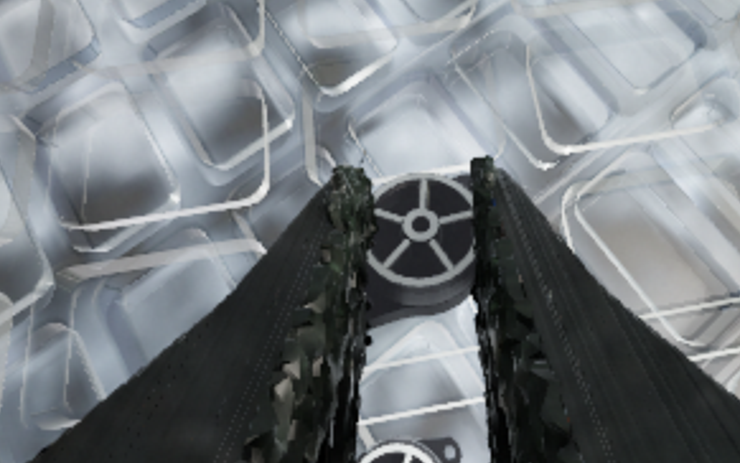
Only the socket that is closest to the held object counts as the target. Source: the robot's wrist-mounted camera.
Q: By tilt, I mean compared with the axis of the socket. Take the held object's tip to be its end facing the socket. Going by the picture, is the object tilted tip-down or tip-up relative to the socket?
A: tip-down
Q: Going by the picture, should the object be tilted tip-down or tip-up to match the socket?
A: tip-up
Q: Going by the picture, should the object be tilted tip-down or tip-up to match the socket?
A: tip-up
